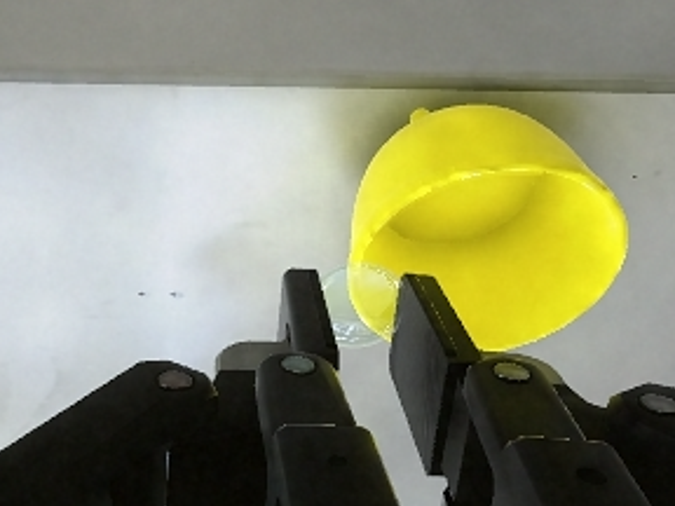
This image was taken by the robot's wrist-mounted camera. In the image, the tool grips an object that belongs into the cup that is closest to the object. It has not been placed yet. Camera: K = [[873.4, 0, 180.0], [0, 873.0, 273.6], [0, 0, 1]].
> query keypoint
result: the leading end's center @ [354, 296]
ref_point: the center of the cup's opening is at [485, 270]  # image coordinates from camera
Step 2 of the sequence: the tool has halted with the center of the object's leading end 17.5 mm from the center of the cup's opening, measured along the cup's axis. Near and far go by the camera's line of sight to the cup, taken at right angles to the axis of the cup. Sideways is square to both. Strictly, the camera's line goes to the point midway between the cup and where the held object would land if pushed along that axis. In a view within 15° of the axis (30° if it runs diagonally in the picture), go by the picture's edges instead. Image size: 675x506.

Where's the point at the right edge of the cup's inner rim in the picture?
[619, 239]
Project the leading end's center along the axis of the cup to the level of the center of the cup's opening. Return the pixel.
[343, 235]
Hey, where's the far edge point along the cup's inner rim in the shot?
[499, 347]
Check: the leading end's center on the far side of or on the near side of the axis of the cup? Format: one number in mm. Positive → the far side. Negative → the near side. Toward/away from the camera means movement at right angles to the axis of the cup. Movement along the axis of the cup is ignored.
-20
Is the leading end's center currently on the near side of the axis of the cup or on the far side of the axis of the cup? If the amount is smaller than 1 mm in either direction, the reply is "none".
near side
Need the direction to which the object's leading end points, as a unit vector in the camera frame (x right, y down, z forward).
[0.05, -0.60, 0.80]
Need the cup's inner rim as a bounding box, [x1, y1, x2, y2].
[359, 171, 618, 351]
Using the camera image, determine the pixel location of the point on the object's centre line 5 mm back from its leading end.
[357, 312]
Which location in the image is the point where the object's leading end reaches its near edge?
[342, 259]
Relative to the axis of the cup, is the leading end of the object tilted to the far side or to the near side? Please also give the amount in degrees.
far side, 8°
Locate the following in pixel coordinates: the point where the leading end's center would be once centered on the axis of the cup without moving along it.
[505, 331]
